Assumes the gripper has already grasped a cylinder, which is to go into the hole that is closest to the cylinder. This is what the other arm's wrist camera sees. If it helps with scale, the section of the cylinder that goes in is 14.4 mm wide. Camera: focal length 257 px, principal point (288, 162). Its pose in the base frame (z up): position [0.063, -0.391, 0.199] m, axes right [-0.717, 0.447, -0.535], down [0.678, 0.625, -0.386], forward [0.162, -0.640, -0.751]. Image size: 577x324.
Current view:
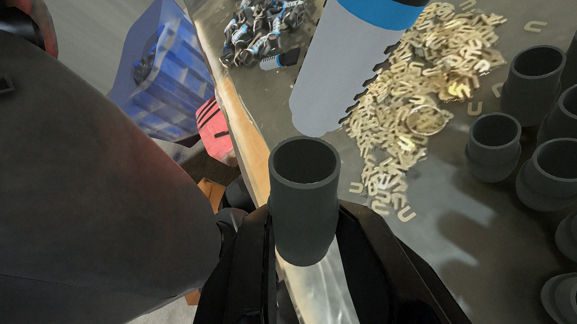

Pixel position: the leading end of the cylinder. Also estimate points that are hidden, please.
(309, 122)
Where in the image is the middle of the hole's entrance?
(304, 158)
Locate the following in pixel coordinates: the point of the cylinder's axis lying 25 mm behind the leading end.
(356, 32)
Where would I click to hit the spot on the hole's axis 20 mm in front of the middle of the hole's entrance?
(305, 96)
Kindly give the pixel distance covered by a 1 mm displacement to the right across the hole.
3.5
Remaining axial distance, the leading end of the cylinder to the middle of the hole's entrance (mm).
11 mm
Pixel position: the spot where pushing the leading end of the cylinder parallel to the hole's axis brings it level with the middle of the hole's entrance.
(309, 152)
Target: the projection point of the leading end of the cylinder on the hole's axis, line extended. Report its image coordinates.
(304, 128)
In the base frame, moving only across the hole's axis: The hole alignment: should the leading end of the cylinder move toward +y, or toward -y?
+y
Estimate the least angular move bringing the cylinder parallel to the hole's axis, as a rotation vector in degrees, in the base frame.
[14, 12, 10]
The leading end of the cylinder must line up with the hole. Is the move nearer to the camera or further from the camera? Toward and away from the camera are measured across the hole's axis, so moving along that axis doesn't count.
nearer
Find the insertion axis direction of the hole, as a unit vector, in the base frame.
[0.57, 0.00, -0.82]
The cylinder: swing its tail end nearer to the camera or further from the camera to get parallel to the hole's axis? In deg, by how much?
further, 9 degrees
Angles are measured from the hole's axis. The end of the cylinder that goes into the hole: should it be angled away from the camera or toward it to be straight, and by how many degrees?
Toward the camera, 9°
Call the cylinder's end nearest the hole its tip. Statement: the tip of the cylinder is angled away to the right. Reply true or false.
false
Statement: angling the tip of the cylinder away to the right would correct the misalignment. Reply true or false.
true
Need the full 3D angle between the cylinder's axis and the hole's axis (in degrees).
21 degrees
